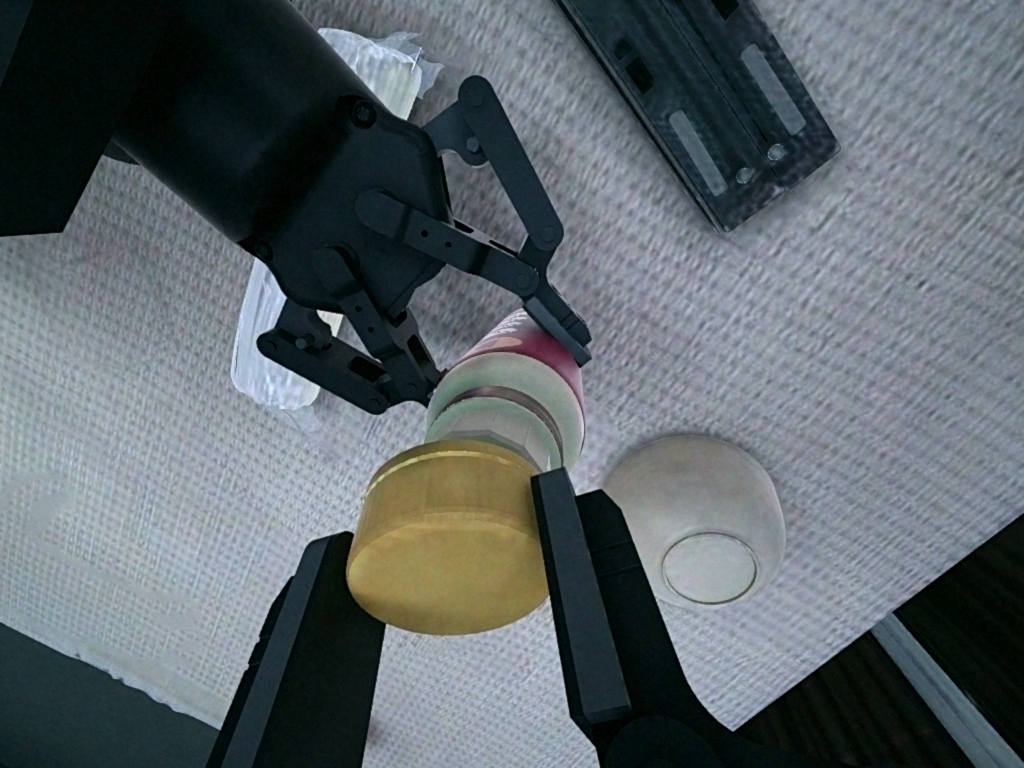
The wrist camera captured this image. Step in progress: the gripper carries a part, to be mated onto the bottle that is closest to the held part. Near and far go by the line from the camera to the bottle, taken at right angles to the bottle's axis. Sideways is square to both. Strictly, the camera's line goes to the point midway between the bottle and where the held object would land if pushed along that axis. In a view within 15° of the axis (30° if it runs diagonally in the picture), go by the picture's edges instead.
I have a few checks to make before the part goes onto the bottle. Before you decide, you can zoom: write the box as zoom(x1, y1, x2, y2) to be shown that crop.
zoom(390, 330, 700, 640)
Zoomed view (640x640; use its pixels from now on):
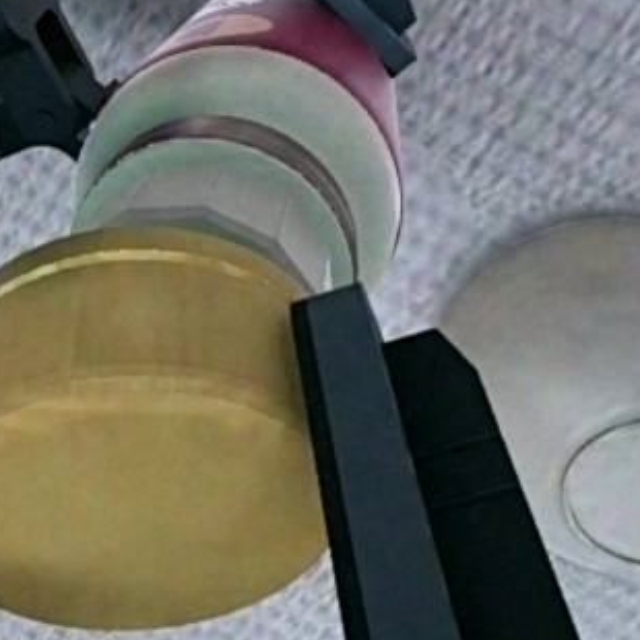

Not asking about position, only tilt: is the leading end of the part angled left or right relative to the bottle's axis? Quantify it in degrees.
left, 16°

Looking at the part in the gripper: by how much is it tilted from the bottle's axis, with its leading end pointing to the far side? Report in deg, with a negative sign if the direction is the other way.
-10

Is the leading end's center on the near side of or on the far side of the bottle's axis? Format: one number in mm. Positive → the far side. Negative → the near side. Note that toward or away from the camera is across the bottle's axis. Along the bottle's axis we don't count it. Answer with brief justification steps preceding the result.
Leading end at (142, 365), bottle at (184, 338)
Gap along the axis ≈ 8.2 mm
Pushed straight on, it lands at (160, 323)
Its miss has a component of 5.4 px to the near side
Scale that way ≈ 7.23 px/mm
Offset = 5.4 / 7.23 = 0.7 mm
Final answer: -0.7
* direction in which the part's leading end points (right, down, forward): [-0.07, -0.55, 0.83]
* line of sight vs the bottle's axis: 36°
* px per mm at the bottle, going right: 8.6
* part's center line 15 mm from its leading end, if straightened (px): (98, 466)
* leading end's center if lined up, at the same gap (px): (168, 382)
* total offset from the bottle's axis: 3.4 mm
